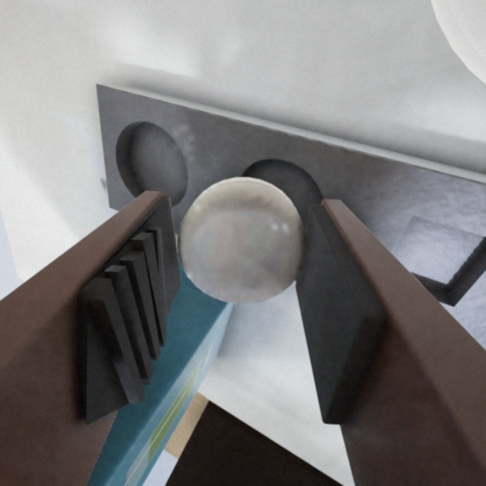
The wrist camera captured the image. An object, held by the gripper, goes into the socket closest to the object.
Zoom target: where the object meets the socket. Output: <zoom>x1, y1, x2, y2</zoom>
<zoom>130, 50, 390, 310</zoom>
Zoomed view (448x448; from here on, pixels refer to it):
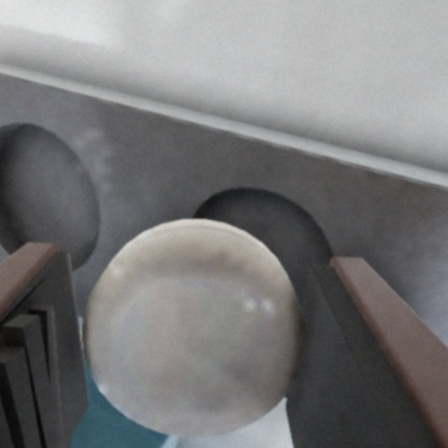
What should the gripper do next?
Tilt the object's tail end 20° left and 5° down in the image, pivoting on its leading end. Shift the object 3.1 mm down in the image. Then guide it straight in.
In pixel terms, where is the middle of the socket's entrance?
(247, 275)
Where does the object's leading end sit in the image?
(195, 317)
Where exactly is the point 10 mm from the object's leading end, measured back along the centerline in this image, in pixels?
(193, 344)
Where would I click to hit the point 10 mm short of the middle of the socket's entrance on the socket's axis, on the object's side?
(233, 292)
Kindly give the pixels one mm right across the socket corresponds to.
4.5
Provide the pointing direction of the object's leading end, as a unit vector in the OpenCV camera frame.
[0.03, -0.40, 0.91]
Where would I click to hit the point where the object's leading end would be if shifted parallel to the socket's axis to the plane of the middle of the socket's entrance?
(246, 261)
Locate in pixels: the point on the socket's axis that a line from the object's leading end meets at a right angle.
(197, 334)
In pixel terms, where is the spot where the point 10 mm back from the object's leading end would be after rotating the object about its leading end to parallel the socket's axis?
(169, 346)
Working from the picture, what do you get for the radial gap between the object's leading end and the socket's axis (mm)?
3.1
